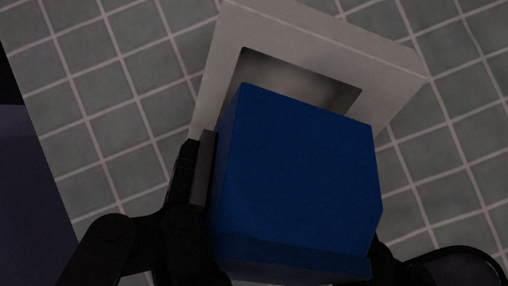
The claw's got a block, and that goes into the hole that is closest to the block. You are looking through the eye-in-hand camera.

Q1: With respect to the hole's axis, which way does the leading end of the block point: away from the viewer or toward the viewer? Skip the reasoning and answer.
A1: toward
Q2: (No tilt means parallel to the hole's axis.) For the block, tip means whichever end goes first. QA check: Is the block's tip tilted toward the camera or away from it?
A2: The tip is tilted 13° toward the camera.
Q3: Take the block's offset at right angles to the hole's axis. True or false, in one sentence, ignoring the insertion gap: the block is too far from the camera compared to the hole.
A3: False, it is not too far from the camera.
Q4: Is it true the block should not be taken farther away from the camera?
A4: No
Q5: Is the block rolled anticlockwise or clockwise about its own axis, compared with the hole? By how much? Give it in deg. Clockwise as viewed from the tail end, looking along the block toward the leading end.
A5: 5° clockwise
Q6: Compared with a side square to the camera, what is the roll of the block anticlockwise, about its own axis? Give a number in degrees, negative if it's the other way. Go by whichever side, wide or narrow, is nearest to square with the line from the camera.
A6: -24
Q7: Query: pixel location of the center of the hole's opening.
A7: (281, 113)
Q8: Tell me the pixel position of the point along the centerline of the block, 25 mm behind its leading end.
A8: (277, 186)
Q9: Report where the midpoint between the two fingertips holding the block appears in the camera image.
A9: (274, 163)
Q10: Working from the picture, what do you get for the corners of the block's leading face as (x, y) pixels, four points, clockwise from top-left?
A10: (242, 80), (372, 125), (304, 173), (203, 147)
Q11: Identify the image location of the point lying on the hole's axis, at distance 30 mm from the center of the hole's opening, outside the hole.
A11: (278, 155)
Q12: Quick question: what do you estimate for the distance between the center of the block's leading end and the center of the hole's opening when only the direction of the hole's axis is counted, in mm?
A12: 22
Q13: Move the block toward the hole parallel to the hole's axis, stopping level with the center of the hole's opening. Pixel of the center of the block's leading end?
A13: (282, 107)
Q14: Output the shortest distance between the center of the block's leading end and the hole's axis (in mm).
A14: 5
